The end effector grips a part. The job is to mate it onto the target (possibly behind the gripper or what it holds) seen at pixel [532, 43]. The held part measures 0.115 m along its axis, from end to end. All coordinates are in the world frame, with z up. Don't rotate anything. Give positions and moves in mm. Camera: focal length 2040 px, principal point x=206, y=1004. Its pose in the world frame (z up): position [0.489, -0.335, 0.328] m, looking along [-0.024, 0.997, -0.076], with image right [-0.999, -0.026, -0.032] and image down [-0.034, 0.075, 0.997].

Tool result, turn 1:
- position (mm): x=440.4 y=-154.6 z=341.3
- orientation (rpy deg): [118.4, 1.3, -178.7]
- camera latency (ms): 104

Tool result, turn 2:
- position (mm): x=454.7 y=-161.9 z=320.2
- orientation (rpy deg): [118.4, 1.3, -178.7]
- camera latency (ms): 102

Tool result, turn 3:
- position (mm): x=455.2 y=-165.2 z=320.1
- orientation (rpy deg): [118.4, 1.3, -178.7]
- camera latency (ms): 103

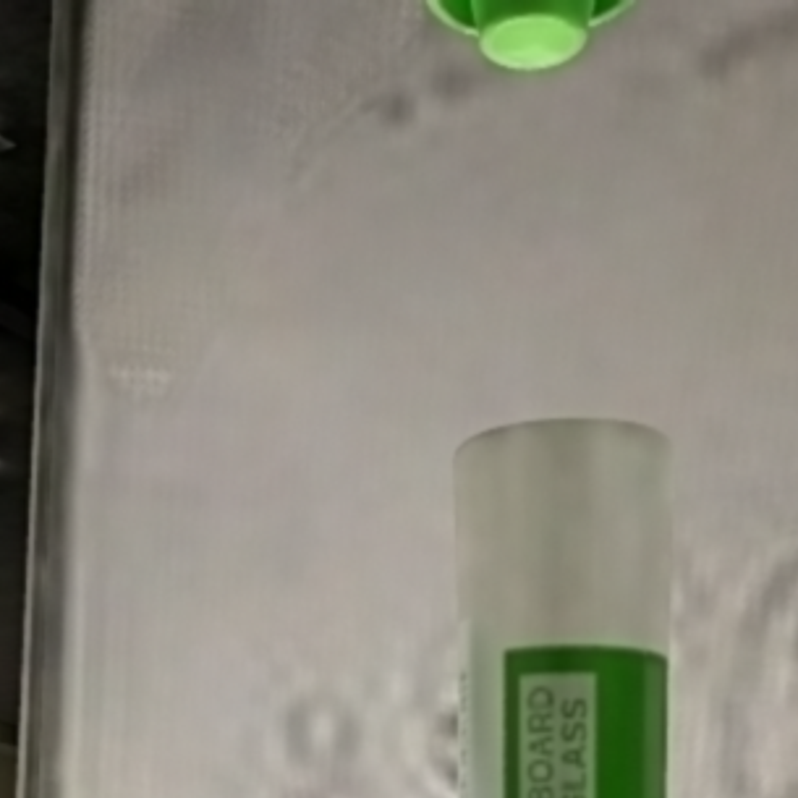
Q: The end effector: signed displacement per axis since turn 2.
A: x=0.5 y=-3.3 z=-0.1
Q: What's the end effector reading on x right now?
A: 455.2 mm
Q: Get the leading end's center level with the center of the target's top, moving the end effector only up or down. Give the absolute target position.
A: x=455.2 y=-165.2 z=287.5
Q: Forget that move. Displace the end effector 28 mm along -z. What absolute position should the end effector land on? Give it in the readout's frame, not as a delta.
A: x=455.2 y=-165.2 z=292.1
